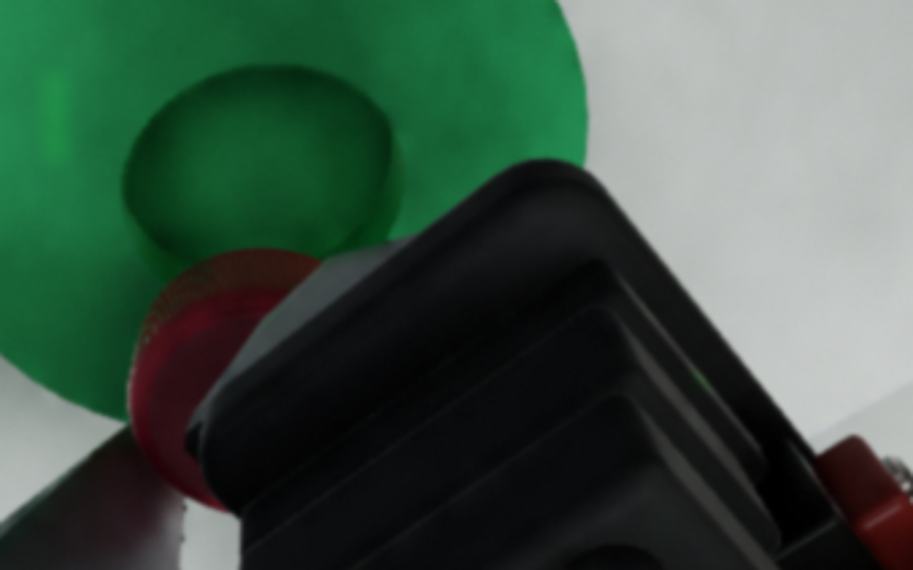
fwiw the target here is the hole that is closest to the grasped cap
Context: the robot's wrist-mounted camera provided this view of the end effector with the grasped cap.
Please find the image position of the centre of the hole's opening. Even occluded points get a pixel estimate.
[265, 195]
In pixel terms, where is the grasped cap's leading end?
[262, 363]
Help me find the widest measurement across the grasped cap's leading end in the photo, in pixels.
253 px
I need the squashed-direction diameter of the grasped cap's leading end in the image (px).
220 px
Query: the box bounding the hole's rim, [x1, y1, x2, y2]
[120, 64, 405, 309]
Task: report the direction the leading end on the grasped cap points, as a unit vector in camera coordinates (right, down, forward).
[0.00, -0.46, 0.89]
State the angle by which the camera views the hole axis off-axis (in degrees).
33 degrees
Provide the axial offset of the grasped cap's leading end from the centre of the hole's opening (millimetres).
7.6 mm
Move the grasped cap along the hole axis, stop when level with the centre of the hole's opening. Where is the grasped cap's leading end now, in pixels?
[254, 325]
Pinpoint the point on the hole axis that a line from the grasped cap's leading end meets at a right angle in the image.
[274, 231]
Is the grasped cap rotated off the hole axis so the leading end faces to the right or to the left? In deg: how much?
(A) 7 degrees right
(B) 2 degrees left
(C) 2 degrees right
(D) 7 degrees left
A
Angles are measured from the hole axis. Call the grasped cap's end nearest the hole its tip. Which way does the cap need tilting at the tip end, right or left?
Left
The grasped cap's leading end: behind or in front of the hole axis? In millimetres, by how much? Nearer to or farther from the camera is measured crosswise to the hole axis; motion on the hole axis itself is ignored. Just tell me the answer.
Behind, 18.7 mm
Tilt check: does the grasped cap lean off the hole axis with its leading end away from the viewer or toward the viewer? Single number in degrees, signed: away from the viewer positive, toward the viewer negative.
13
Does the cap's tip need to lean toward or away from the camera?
It needs to lean toward the camera.
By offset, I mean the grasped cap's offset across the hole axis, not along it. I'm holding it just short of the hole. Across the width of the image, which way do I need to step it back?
To the right.
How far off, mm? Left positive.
4.8 mm
